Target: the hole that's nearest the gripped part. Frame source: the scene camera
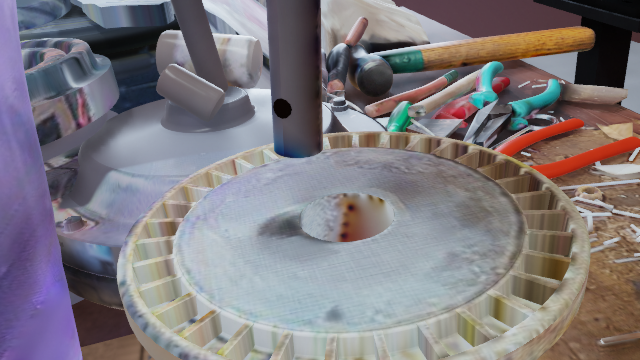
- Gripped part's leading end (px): x=298, y=149
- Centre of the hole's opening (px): x=346, y=215
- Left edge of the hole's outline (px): x=298, y=220
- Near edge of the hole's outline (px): x=350, y=241
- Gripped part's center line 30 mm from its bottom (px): x=294, y=43
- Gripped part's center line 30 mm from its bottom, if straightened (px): x=286, y=44
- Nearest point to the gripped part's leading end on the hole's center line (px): x=341, y=158
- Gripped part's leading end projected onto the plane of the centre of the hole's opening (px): x=304, y=204
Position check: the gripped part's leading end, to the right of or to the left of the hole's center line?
Left
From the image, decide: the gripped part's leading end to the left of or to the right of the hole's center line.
Left
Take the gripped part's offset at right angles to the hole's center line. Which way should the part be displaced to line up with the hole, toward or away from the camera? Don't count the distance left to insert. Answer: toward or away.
toward
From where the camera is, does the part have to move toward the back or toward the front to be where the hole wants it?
front
